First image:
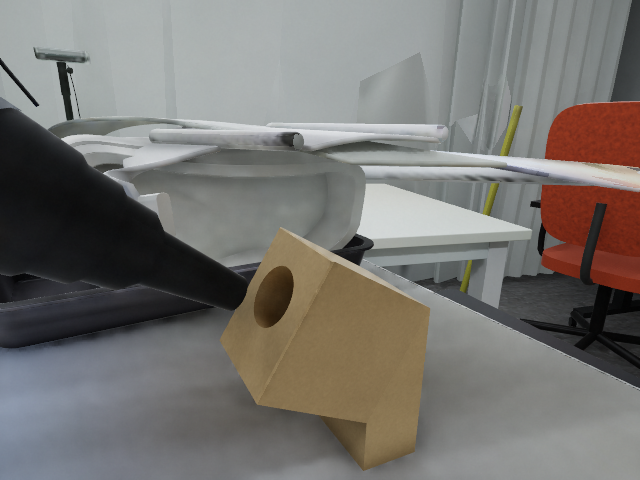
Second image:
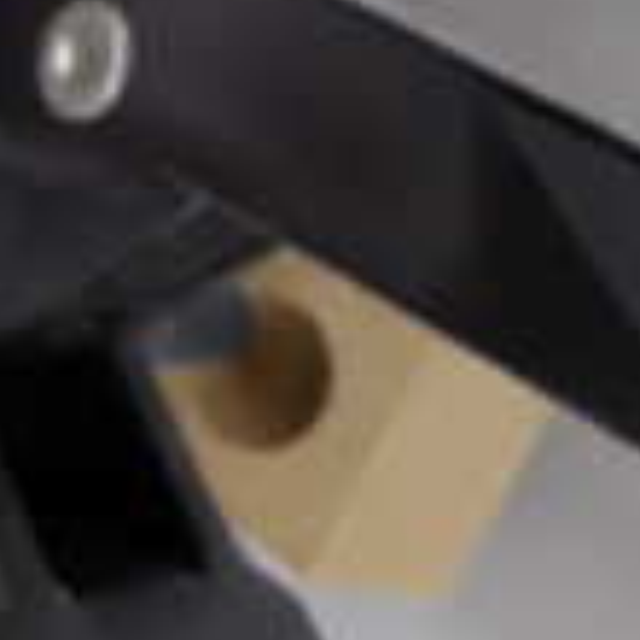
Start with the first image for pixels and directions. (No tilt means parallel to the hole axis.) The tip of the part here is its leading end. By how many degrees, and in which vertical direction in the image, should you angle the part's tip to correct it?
3° up
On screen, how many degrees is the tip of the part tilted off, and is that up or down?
3°, down
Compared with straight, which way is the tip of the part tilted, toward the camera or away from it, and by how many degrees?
Away from the camera, 4°
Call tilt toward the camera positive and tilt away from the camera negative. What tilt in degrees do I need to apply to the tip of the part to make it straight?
+4°
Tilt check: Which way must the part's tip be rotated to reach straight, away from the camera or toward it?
The tip must be rotated 4° toward the camera.
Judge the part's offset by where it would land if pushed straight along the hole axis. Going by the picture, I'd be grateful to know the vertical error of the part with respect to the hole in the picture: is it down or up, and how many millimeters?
Down, 2.8 mm
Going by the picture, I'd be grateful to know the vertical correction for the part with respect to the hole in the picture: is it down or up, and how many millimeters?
Up, 2.8 mm
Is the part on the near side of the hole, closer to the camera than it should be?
No
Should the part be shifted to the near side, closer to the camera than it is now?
Yes
